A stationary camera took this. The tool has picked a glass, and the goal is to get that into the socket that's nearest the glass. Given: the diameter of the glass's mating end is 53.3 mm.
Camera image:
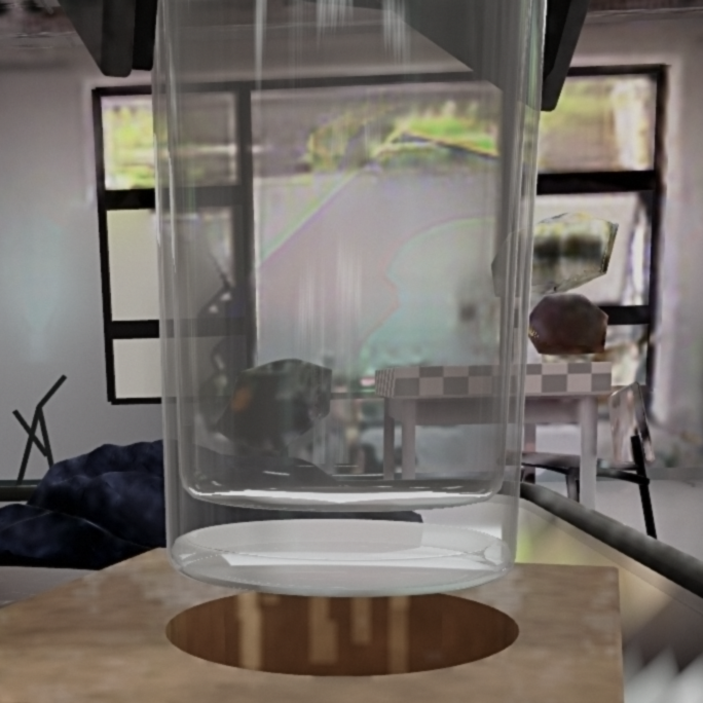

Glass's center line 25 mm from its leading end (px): x=340, y=404
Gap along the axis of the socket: 9 mm
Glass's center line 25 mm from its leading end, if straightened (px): x=336, y=405
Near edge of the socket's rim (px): x=339, y=676
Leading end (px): x=338, y=568

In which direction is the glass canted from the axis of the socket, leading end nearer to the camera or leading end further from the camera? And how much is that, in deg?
2.1° nearer

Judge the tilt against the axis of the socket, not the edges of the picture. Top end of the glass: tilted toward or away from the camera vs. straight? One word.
away

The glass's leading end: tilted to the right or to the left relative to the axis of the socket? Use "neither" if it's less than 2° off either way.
neither

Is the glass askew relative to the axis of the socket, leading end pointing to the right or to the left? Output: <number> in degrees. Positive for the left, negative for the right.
1.2
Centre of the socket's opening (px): x=339, y=623
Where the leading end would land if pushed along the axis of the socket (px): x=339, y=623
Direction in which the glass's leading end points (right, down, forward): [0.00, 0.99, 0.12]
